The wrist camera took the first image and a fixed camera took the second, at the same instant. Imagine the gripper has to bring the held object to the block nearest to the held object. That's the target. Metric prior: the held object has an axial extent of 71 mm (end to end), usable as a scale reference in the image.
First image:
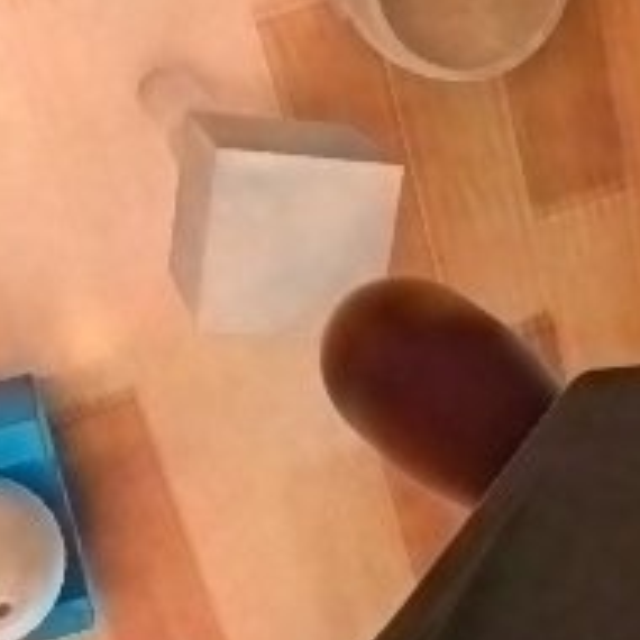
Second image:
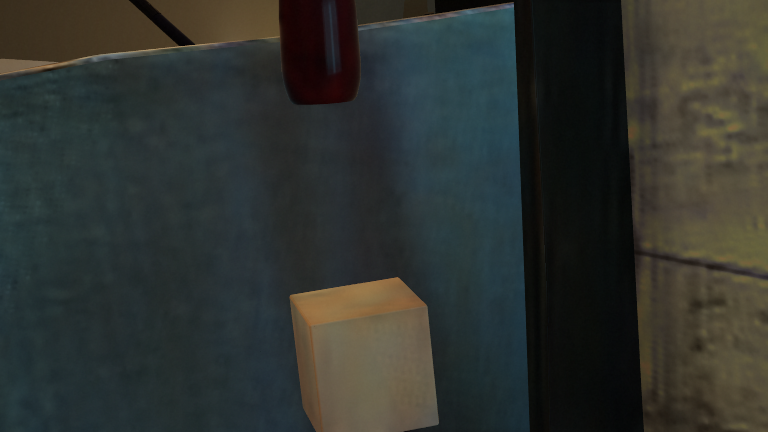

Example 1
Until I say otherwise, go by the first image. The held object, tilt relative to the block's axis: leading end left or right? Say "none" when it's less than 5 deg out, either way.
none
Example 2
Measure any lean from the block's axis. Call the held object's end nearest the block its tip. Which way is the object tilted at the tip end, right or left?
Left
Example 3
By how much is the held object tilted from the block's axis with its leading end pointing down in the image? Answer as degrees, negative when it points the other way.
3
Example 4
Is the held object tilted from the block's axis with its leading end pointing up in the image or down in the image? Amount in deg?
3 deg down
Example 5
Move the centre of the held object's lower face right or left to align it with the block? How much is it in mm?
1.6 mm right
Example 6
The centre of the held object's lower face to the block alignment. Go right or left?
Right
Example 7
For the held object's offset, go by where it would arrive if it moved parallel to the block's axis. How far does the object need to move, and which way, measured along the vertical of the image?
3.2 mm toward the bottom
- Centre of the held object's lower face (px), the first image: x=383, y=342
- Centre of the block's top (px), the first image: x=300, y=248
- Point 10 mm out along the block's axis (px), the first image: x=316, y=268
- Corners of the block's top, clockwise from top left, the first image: x=216, y=146, x=406, y=164, x=377, y=341, x=194, y=331
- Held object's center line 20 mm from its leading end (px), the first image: x=452, y=399
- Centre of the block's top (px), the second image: x=356, y=299
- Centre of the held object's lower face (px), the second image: x=323, y=101
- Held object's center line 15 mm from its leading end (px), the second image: x=319, y=37
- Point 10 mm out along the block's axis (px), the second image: x=351, y=259
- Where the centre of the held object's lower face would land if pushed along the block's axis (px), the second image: x=345, y=297
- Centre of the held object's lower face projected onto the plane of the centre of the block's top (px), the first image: x=289, y=228
